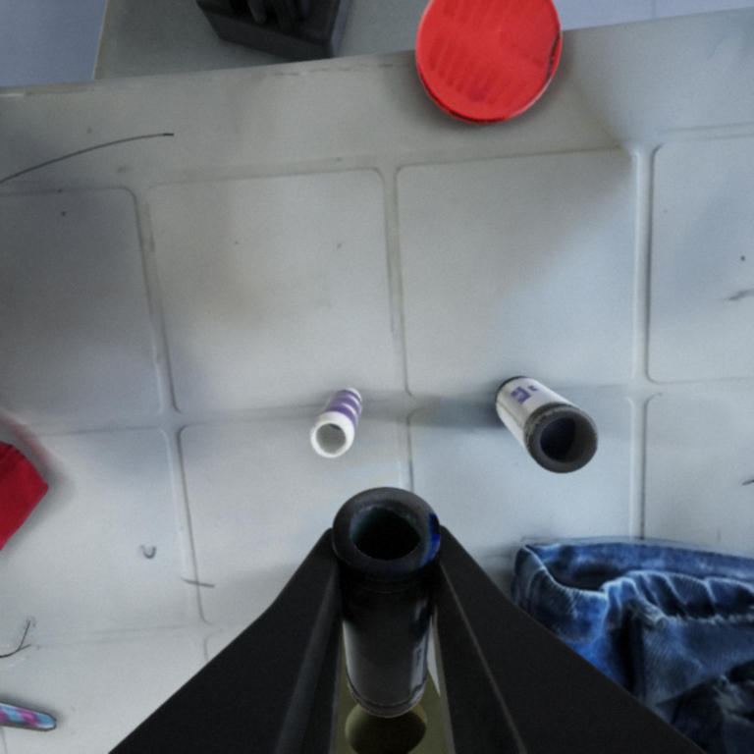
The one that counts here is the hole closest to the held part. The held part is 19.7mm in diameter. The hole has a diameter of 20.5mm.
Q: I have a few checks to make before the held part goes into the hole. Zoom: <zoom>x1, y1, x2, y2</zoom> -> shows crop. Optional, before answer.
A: <zoom>200, 304, 650, 754</zoom>
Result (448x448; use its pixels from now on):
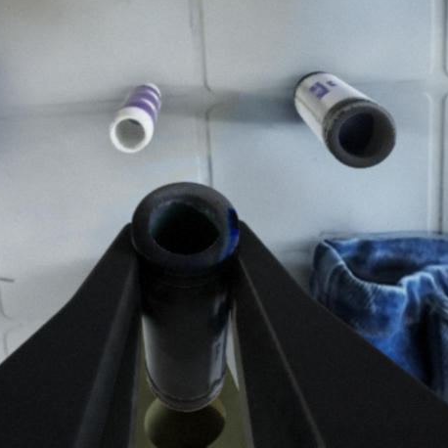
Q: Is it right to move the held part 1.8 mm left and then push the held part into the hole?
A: No. Tilt the held part's back end 3 degrees left and 28 degrees away from the camera, pivoting on its leading end. Then make that move, and slide it straight in.
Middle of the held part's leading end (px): (185, 367)
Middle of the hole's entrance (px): (184, 417)
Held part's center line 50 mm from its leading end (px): (185, 245)
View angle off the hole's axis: 47 degrees
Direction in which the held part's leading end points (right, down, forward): [0.01, 0.80, 0.60]
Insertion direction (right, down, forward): [0.11, 0.98, 0.16]
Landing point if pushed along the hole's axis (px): (191, 415)
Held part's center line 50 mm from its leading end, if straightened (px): (162, 176)
